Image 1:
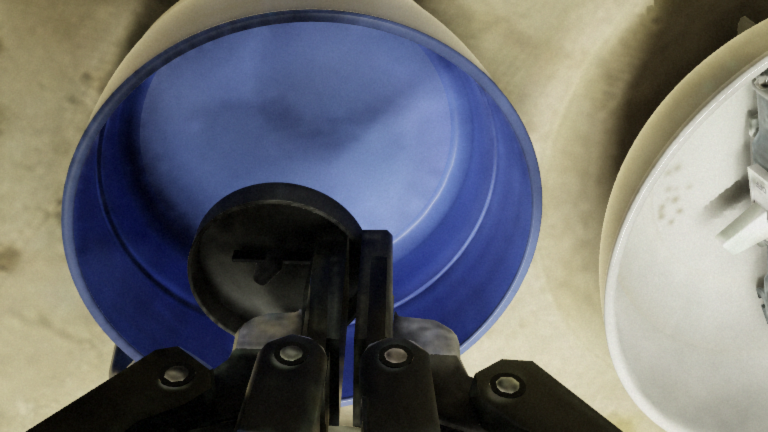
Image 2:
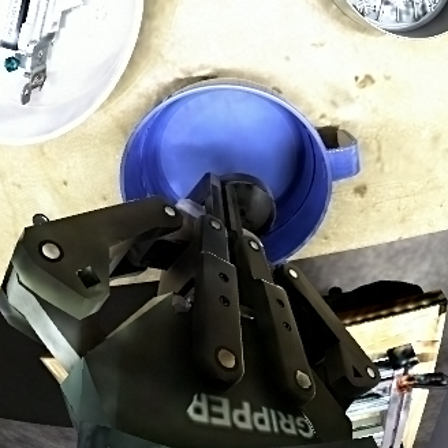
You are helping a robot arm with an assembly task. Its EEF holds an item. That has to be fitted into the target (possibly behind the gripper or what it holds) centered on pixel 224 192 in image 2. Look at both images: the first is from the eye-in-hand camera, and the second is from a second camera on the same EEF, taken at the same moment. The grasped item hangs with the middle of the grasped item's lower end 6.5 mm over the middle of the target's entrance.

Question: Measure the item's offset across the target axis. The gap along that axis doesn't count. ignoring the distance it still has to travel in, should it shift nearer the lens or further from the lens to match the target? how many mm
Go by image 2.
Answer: nearer the lens, 4.1 mm
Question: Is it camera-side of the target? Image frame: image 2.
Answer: No.
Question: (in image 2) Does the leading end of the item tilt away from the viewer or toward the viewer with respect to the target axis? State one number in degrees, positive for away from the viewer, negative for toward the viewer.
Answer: -6
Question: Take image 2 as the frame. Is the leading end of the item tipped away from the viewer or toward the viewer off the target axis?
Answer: Toward
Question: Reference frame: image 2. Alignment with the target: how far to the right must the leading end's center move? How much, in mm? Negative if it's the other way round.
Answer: -5.3
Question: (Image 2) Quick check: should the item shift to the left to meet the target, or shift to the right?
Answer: It should shift to the left.
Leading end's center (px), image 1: x=282, y=256
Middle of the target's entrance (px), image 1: x=310, y=240
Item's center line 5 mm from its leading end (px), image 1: x=280, y=270
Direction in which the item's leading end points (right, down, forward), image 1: [0.01, -0.52, 0.85]
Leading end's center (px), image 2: x=234, y=206
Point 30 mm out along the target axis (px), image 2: x=221, y=224
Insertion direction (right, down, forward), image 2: [-0.02, -0.47, 0.88]
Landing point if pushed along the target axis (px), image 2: x=234, y=200
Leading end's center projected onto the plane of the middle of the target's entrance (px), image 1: x=281, y=240
